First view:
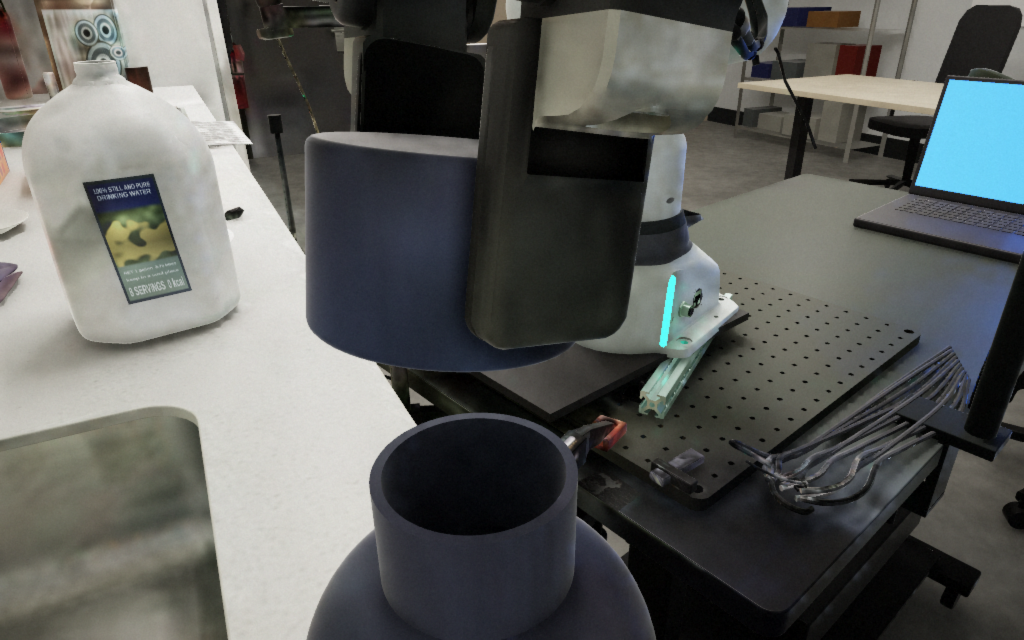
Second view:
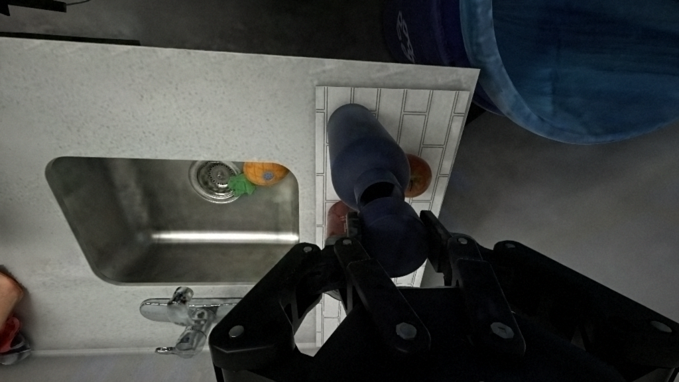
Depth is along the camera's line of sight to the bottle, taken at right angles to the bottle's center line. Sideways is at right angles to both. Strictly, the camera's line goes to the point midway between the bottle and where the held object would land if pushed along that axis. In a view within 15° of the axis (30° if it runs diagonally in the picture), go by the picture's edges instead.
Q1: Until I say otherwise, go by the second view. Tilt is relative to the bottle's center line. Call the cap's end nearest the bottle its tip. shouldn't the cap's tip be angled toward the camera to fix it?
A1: yes
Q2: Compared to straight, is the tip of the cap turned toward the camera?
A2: No
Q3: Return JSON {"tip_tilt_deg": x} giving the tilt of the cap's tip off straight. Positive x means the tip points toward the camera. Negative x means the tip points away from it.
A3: {"tip_tilt_deg": -9}
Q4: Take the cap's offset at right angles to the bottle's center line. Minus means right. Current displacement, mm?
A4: 3.1 mm
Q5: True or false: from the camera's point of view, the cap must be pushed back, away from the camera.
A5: False
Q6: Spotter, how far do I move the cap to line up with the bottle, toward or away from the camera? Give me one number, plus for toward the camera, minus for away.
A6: +1.8 mm
